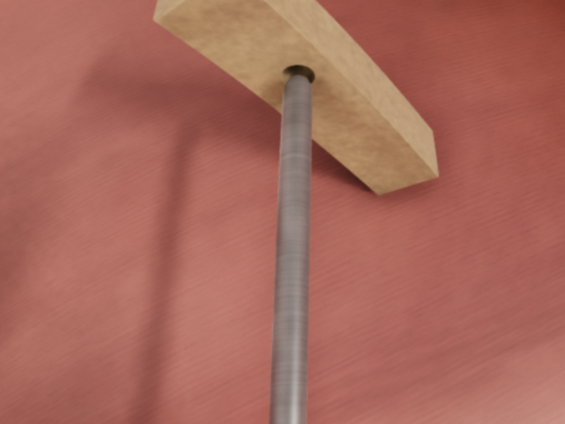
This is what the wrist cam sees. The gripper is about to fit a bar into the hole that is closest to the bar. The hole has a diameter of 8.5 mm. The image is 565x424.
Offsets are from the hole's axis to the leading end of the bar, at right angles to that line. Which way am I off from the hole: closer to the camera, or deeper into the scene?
Closer to the camera.
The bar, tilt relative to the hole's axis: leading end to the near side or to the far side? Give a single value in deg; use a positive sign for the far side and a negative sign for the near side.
+1
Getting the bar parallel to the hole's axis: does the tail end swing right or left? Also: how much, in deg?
1° right
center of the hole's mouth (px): (297, 76)
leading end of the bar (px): (298, 81)
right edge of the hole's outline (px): (315, 76)
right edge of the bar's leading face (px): (310, 81)
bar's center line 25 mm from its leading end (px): (295, 159)
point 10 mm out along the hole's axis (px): (297, 105)
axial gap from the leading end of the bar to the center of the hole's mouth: 3.4 mm
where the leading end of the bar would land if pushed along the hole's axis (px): (298, 72)
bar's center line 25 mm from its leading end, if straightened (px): (298, 160)
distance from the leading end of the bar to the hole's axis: 1.7 mm
